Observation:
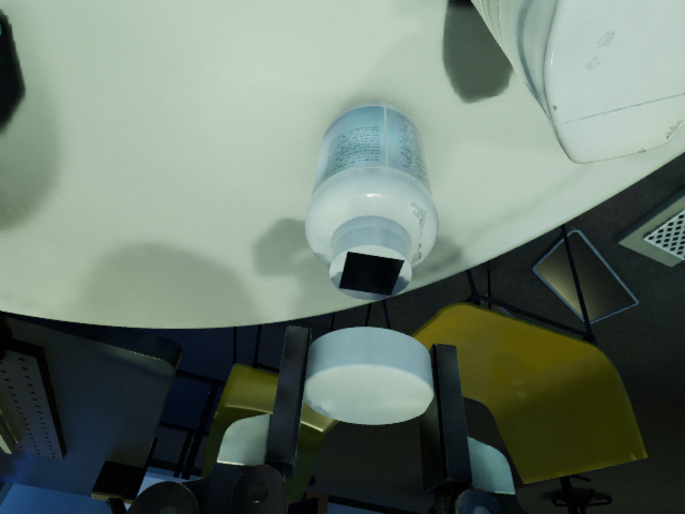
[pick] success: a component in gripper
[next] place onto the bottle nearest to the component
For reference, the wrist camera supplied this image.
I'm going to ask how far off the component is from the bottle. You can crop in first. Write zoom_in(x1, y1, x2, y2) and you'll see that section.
zoom_in(250, 220, 470, 440)
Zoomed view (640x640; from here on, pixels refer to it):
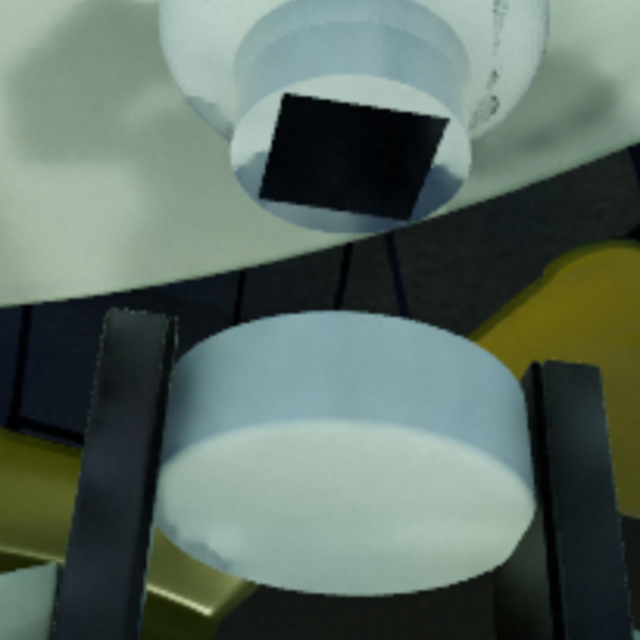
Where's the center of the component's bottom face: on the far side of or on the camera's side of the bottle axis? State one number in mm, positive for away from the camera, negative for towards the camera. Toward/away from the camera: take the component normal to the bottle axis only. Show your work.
Leading end at x=342, y=414, bottle at x=349, y=160
Gap along the axis ≈ 35.4 mm
Pushed straight on, it lands at x=346, y=171
Its miss has a component of 10.9 px away from the camera
Scale that way ≈ 5.06 px/mm
Offset = 10.9 / 5.06 = 2.2 mm
So: 2.2
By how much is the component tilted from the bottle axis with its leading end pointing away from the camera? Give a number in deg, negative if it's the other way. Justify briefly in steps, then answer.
If it were straight, the component would be seen about 61° from end-on
It's seen about 61° from end-on
Its back end leans 61 - 61 = 0°
So: 0
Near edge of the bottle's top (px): x=351, y=73
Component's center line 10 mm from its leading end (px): x=340, y=501
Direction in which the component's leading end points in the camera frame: [0.06, -0.71, 0.70]
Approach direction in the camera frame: [0.06, -0.71, 0.70]
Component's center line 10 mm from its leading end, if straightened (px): x=340, y=501
